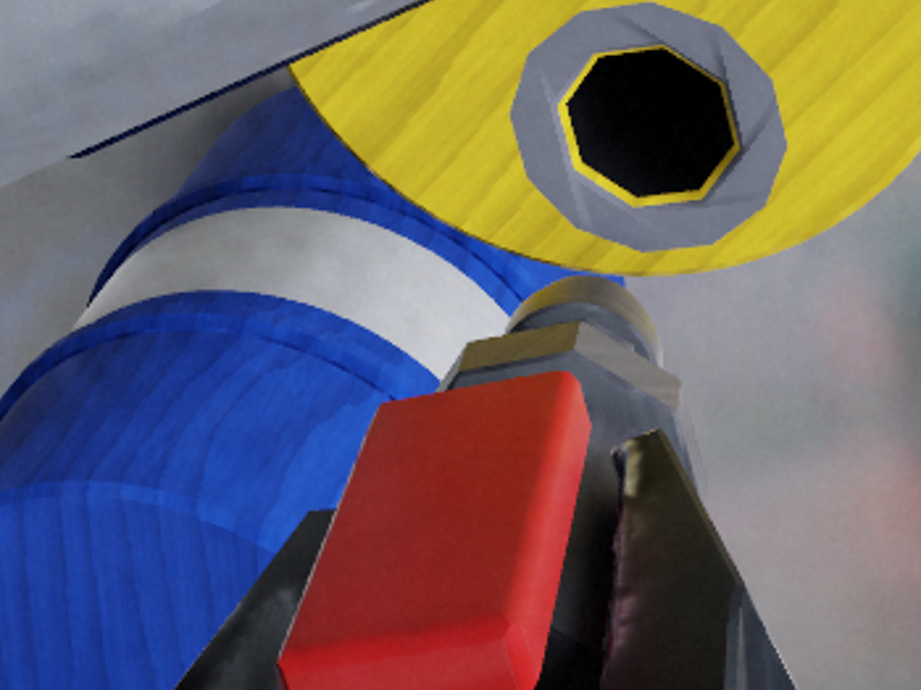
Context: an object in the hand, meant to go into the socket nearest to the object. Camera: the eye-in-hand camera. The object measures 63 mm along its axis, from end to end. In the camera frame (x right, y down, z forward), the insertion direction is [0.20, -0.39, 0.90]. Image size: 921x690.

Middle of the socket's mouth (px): [647, 130]
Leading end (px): [587, 331]
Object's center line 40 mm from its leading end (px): [519, 626]
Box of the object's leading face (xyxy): [519, 268, 655, 393]
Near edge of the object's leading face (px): [610, 273]
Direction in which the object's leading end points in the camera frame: [0.09, -0.29, 0.95]
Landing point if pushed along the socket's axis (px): [630, 223]
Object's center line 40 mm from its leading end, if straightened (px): [447, 682]
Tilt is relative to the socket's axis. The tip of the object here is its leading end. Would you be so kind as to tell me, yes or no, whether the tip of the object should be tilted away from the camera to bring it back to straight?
No
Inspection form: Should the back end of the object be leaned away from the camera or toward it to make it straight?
The back end should be leaned 8° away from the camera.
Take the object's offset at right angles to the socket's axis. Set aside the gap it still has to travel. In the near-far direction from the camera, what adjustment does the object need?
Move it nearer the camera.
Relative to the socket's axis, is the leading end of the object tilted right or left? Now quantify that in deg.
Left, 4 degrees
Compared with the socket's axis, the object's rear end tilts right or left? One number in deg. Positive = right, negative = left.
4
